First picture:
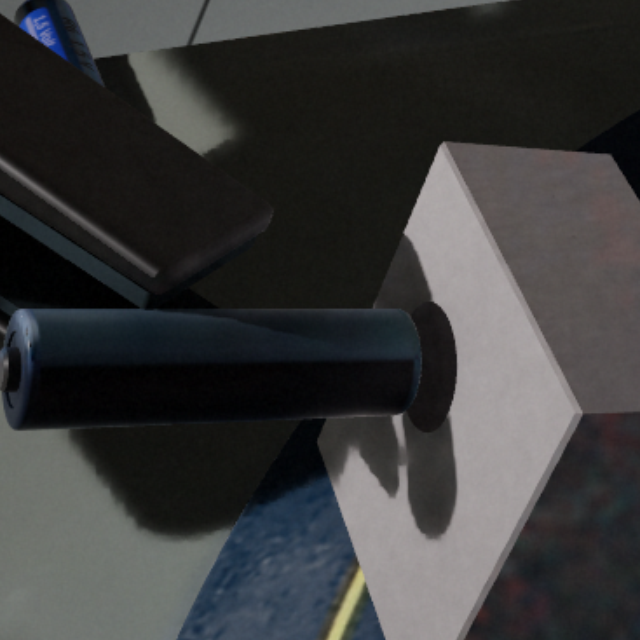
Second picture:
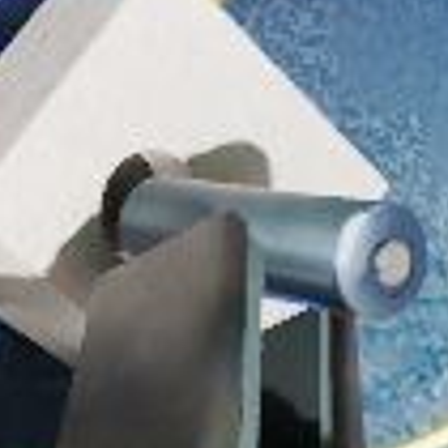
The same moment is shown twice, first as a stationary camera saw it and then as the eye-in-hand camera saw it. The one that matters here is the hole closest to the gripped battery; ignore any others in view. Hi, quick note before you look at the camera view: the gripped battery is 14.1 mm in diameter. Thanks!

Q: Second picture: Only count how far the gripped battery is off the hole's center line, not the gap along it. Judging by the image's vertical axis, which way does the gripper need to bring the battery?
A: Up
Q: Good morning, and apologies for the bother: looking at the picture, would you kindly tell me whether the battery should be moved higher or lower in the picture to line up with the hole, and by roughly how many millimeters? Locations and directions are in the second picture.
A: Higher, by 2.2 mm
